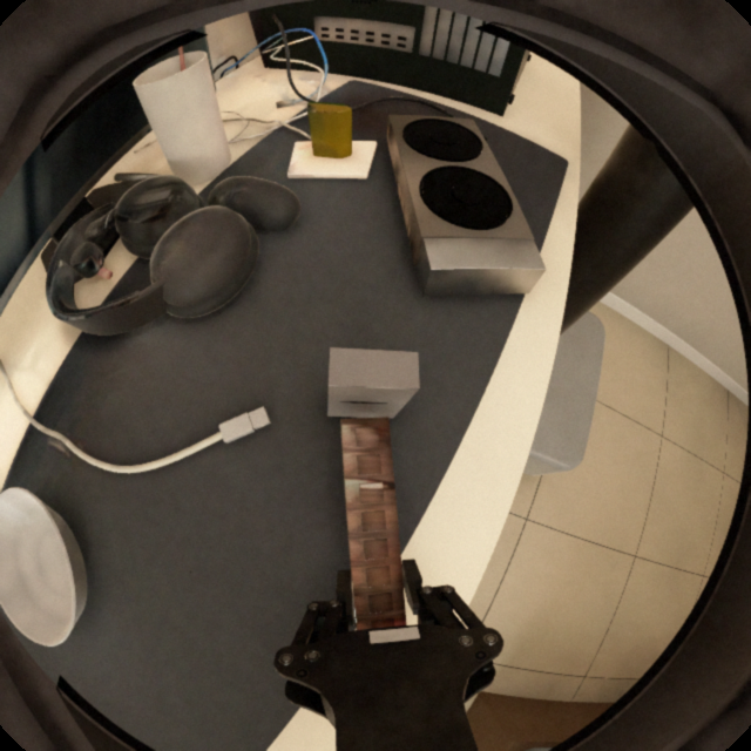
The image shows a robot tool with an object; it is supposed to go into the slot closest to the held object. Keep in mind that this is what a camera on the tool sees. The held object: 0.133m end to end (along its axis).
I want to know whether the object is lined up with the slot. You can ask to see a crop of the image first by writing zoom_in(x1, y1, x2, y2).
zoom_in(270, 380, 500, 610)
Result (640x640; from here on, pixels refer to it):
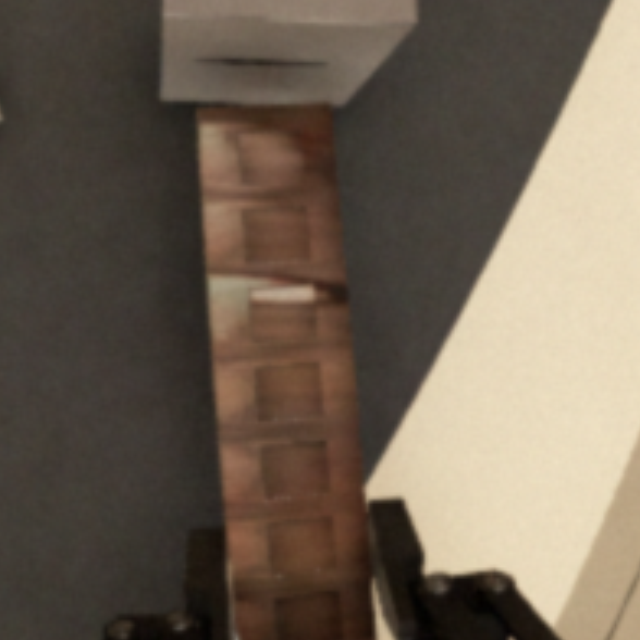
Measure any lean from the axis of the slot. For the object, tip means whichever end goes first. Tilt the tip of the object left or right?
Right
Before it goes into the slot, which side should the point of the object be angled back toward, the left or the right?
It should be angled back toward the right.
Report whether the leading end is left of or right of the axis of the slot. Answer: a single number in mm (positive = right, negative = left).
0.1
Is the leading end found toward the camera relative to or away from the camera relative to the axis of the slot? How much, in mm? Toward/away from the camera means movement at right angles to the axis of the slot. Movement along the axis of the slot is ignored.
Can't tell exactly from this view: somewhere between 2.0 mm toward and 10.0 mm away. I'd look again from closer, or from another side.
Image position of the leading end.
(263,105)
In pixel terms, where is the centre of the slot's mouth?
(263,62)
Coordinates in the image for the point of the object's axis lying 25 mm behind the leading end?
(272,225)
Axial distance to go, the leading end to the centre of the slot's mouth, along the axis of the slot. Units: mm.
8.5 mm
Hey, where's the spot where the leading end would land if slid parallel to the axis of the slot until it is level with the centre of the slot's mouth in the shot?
(264,65)
